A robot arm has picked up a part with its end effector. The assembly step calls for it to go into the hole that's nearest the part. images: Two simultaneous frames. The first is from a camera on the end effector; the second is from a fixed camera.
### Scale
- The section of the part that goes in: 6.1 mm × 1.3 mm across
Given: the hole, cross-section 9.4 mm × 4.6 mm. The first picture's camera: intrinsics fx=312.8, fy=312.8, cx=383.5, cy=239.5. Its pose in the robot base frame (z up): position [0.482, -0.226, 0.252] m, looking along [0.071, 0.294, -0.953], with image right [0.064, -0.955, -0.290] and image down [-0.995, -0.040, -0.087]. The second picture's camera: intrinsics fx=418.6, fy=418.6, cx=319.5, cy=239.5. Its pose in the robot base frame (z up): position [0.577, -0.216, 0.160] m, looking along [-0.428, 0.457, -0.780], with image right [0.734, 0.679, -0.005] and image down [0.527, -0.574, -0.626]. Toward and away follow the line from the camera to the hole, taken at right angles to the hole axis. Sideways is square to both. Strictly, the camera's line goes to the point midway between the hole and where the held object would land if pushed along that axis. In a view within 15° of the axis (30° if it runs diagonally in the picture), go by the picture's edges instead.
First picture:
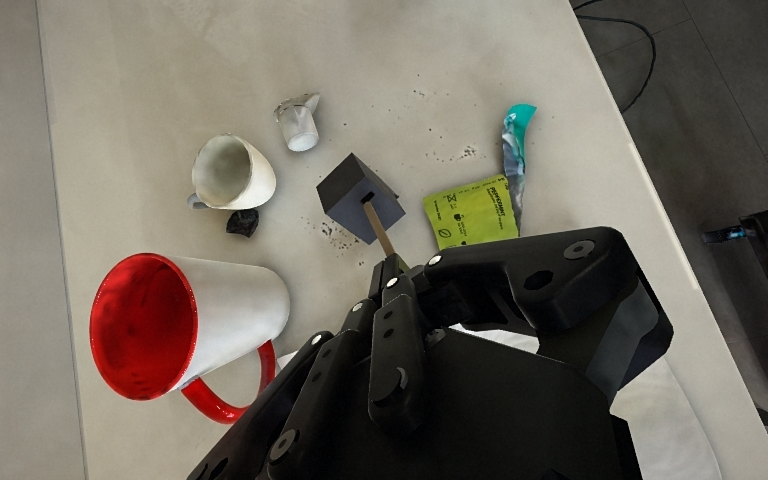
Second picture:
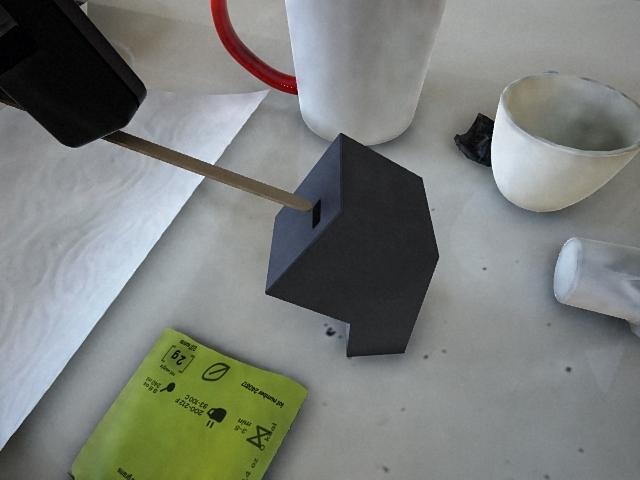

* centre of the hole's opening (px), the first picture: (367, 198)
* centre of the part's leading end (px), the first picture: (365, 203)
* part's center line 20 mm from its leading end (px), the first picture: (376, 226)
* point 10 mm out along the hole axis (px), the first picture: (372, 206)
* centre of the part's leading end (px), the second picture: (311, 207)
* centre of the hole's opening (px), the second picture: (316, 214)
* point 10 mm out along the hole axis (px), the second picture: (285, 200)
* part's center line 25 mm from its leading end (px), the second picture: (227, 176)
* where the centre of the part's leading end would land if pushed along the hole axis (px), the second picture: (314, 209)
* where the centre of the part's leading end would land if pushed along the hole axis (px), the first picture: (365, 202)
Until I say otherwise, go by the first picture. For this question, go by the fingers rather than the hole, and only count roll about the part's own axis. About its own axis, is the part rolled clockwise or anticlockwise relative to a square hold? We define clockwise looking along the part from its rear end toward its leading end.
anticlockwise
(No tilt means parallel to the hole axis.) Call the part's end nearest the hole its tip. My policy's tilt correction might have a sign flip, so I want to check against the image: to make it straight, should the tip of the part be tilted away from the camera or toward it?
The tip should be tilted away from the camera.
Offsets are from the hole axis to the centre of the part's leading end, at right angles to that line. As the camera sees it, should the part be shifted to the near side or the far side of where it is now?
the near side
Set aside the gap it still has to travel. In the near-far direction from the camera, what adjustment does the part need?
Move it nearer the camera.
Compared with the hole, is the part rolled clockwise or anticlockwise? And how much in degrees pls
7.5° anticlockwise
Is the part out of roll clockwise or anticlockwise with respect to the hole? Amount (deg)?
7.5° anticlockwise
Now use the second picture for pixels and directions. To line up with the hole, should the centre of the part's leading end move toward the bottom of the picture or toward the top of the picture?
down
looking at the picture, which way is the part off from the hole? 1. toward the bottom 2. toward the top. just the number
2
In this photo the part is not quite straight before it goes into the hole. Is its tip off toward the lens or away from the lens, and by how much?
Toward the lens, 9.2°
